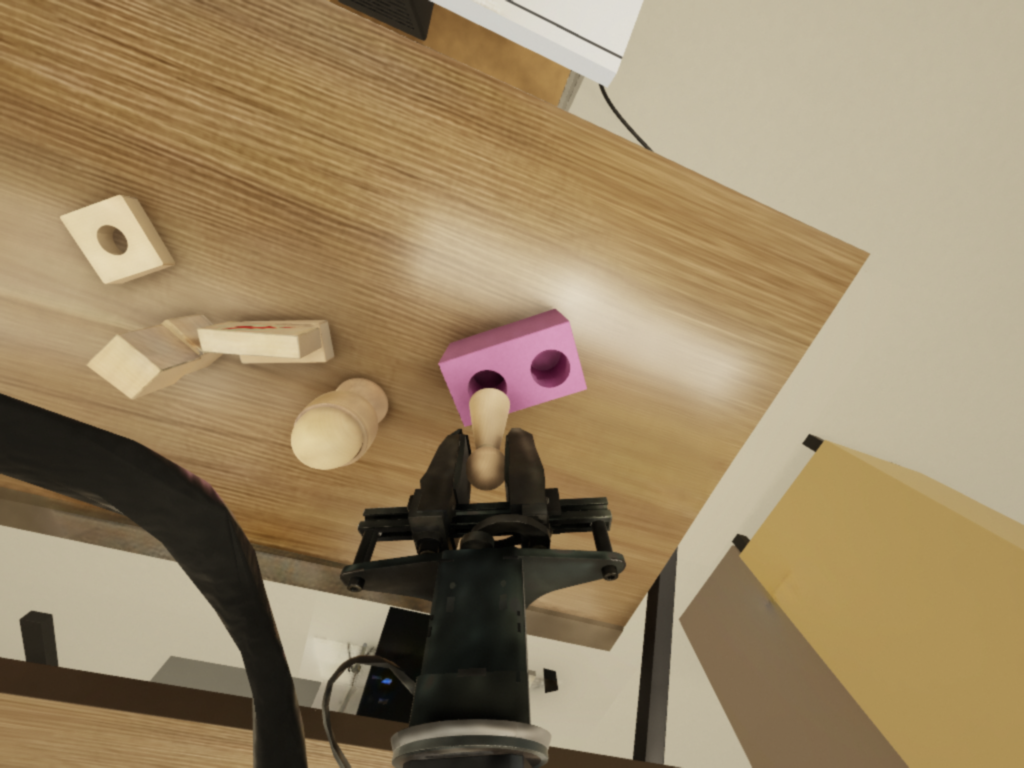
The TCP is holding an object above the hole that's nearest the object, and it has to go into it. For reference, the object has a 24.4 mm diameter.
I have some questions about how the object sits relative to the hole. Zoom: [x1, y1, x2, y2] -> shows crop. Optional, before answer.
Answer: [420, 320, 630, 530]
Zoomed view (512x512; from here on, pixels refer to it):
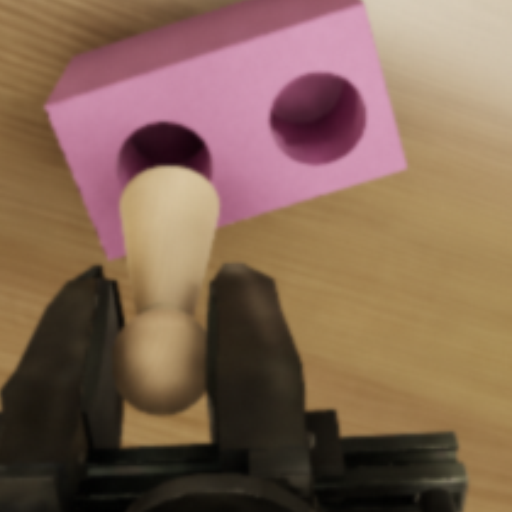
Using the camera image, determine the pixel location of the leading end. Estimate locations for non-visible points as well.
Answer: [170, 206]
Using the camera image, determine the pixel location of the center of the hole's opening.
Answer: [164, 167]
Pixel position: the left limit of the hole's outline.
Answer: [116, 164]
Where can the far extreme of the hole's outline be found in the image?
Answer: [161, 211]
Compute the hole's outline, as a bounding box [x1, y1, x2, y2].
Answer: [116, 122, 212, 211]
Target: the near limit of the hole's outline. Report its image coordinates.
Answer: [168, 122]
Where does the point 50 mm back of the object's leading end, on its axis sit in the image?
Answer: [162, 361]
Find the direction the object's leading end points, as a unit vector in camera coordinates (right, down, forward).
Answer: [-0.03, -0.56, 0.83]
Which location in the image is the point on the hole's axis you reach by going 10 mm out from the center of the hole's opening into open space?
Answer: [163, 182]
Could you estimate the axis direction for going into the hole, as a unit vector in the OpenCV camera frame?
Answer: [-0.03, -0.34, 0.94]
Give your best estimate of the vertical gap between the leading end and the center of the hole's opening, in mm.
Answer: 16 mm
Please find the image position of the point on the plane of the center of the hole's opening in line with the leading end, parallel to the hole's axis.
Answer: [171, 181]
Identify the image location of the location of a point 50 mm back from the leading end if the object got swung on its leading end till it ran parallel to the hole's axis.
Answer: [163, 311]
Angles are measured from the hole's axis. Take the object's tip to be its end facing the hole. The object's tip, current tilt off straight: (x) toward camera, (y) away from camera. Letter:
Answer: x
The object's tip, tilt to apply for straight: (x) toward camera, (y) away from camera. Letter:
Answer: y
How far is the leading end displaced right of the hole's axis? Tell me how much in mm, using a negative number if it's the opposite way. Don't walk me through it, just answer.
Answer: +2
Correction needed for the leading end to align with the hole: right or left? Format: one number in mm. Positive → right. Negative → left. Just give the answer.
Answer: -2
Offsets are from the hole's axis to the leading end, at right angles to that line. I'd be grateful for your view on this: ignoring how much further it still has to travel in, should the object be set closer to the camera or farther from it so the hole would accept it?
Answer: closer
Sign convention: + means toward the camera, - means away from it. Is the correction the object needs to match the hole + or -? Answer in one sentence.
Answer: The correction is +.
